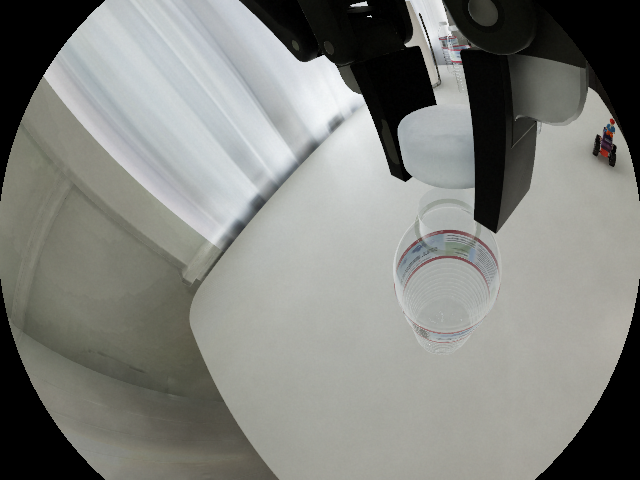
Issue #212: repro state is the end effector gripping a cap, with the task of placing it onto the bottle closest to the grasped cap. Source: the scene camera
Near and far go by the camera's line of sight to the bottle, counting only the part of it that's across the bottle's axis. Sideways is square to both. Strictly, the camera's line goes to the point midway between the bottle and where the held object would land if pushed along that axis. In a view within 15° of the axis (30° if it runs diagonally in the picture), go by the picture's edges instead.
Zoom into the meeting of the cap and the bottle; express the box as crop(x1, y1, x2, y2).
crop(340, 80, 560, 300)
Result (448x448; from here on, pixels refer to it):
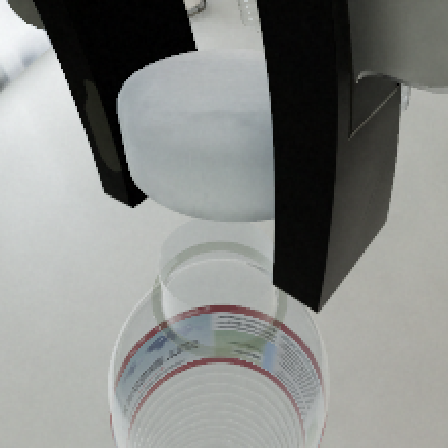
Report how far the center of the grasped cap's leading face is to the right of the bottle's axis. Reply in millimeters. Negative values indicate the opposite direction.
3.5
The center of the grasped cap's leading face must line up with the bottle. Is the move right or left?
left
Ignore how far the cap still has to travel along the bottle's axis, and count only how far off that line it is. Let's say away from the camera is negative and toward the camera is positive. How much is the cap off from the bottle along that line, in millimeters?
+3.5 mm
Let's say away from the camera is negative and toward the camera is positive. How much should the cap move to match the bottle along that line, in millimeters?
-3.5 mm
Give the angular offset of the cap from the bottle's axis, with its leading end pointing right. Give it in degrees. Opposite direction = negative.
-2
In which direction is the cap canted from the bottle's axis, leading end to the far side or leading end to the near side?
near side
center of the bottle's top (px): (217,259)
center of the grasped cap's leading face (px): (230,159)
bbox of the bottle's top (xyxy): [157, 215, 278, 311]
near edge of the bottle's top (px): (217,312)
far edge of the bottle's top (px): (215,214)
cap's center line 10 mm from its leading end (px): (223,90)
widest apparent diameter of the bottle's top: 121 px
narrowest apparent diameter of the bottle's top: 96 px
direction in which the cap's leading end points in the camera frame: [0.40, 0.63, 0.66]
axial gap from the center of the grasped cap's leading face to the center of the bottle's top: 24.0 mm
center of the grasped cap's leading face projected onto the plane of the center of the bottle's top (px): (237,274)
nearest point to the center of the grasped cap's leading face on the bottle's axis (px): (204,146)
